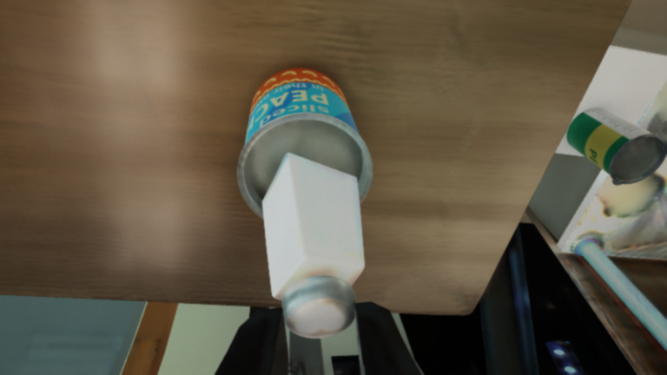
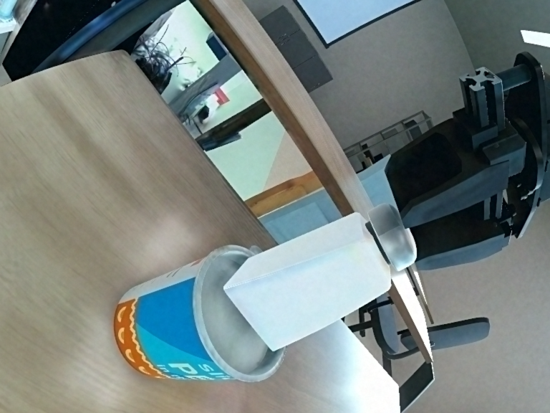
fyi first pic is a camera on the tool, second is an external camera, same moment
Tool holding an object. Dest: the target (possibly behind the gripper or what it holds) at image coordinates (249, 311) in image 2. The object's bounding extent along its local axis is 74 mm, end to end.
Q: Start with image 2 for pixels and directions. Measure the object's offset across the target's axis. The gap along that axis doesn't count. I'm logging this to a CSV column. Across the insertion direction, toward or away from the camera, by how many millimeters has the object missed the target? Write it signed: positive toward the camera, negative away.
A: -2
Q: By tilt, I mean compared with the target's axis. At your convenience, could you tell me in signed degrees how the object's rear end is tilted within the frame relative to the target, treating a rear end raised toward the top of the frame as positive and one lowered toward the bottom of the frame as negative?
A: +6.4°
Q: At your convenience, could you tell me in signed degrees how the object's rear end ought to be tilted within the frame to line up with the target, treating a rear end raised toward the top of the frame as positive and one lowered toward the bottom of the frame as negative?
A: -6.4°
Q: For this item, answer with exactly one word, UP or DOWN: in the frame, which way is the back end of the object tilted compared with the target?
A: UP
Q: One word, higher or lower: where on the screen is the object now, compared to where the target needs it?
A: higher
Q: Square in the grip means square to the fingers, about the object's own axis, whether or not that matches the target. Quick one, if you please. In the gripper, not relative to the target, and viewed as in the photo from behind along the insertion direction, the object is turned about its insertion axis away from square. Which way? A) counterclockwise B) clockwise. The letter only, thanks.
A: B
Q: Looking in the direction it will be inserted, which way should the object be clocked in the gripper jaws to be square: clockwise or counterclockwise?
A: Counterclockwise
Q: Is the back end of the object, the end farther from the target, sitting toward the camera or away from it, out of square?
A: Away from it
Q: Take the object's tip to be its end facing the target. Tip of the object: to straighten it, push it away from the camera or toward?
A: Away
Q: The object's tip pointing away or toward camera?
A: toward
